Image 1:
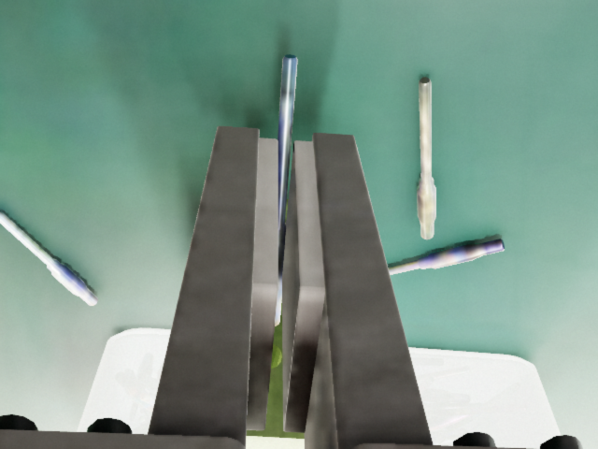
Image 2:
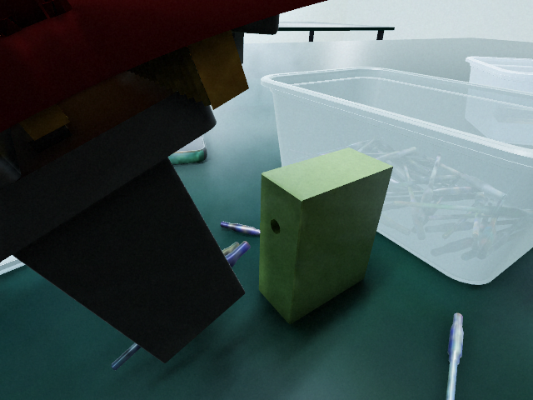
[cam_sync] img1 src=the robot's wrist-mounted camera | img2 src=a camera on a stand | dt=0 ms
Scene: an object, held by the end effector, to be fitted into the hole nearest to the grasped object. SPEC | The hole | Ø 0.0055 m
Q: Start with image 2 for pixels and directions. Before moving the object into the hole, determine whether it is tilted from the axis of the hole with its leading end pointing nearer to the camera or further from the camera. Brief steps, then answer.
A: If it were straight, the object would be seen about 65° from end-on
It's seen about 82° from end-on
Its tail end leans 82 - 65 = 17° further from the camera, so its leading end points nearer to the camera
So: Nearer

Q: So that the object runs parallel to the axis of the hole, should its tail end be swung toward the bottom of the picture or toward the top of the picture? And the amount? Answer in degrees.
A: 20° up

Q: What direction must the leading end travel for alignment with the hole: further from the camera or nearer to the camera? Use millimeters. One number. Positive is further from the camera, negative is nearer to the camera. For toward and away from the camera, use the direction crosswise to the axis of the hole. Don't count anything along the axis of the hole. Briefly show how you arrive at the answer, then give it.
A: Image 2: leading end at (248, 243), hole at (275, 226)
Image 1: leading end at (271, 322), hole at (268, 355)
Let g be the gap along the axis, d the offset away from image 2's camera, and s the offset downward in image 2
s ≈ 1.8 mm
In image 2 it looks 10.2 mm out along the axis: 0.86 g + 0.5 d = 10.2
In image 1 it looks -0.9 mm across the axis (right is positive): 0.59 d - 0.81 s = -0.9
Solving: g = 11.3 mm, d = 0.9 mm
So: -0.9

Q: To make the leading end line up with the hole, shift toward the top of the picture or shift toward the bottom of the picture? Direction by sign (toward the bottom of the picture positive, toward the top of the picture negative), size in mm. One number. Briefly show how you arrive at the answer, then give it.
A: Leading end at (248, 243), hole at (275, 226)
Gap along the axis ≈ 11.2 mm
Pushed straight in, it lands at (276, 232)
Its miss has a component of 5.3 px toward the bottom of the picture
Scale that way ≈ 2.96 px/mm
Offset = 5.3 / 2.96 = 1.8 mm
So: -1.8

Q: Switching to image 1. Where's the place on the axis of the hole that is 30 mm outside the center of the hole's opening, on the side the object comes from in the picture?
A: (285, 284)

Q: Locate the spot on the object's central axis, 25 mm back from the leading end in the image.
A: (279, 207)

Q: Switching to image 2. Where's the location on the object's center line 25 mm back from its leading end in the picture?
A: (187, 299)

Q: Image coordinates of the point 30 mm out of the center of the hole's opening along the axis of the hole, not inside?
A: (192, 260)

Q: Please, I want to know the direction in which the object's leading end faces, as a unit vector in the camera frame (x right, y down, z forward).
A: [0.72, -0.64, 0.27]

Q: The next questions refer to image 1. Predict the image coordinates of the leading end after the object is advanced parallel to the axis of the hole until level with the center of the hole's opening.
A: (266, 346)

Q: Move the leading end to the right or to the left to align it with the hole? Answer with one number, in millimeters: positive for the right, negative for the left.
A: +0.9

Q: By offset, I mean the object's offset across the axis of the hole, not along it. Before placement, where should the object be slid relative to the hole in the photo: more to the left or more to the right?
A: It should be slid more to the right.
